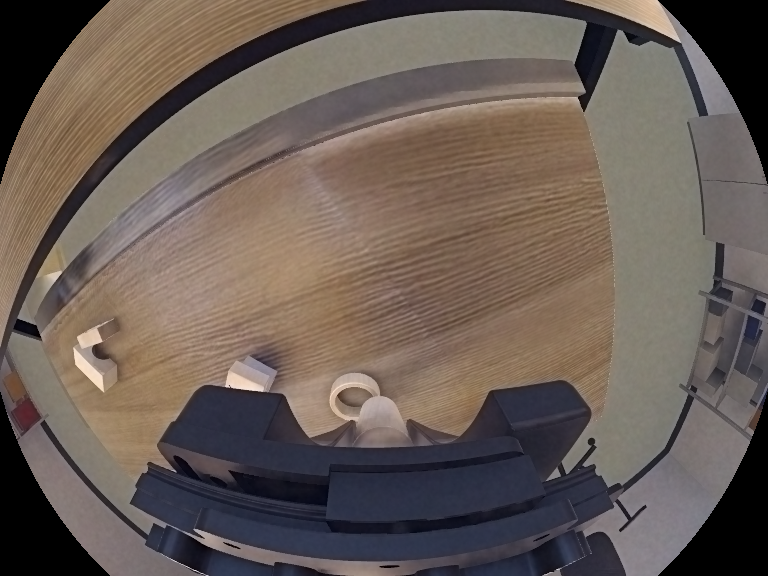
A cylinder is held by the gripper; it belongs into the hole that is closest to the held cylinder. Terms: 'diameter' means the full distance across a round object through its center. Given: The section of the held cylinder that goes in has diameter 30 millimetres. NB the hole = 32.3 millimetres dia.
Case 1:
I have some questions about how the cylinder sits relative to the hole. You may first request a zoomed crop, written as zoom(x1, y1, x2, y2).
zoom(310, 310, 530, 530)
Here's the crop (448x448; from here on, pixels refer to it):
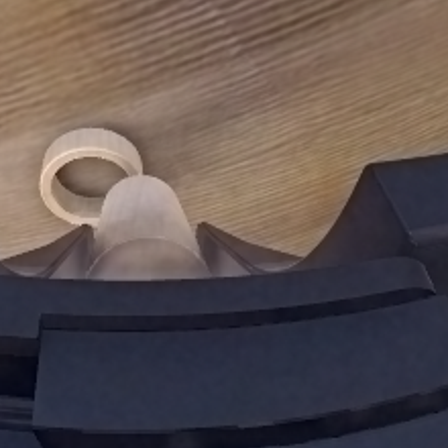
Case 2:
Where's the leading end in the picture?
(141, 212)
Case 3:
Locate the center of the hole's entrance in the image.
(91, 190)
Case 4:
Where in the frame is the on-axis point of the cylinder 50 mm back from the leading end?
(144, 248)
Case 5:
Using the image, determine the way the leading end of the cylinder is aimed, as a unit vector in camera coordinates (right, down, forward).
[-0.03, 0.24, 0.97]
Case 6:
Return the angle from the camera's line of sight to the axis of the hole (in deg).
39°
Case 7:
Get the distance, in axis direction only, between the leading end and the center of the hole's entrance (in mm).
13.8 mm
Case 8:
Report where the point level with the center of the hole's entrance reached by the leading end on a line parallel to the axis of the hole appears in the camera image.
(139, 190)
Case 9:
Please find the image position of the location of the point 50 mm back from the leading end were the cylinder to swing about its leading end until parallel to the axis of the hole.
(150, 311)
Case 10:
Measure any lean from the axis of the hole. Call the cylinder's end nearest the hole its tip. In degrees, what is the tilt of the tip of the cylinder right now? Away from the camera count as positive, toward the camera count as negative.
+28°
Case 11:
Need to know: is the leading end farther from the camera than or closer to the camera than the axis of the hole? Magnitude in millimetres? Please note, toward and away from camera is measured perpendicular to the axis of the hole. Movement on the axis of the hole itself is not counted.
Farther, 0.8 mm
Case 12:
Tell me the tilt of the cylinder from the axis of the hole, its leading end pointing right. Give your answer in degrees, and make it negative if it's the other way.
2
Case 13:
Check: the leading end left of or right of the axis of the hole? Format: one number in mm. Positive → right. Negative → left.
19.2
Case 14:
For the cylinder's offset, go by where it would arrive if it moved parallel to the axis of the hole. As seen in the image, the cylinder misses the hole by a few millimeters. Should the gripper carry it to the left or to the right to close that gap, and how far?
To the left, 19.2 mm
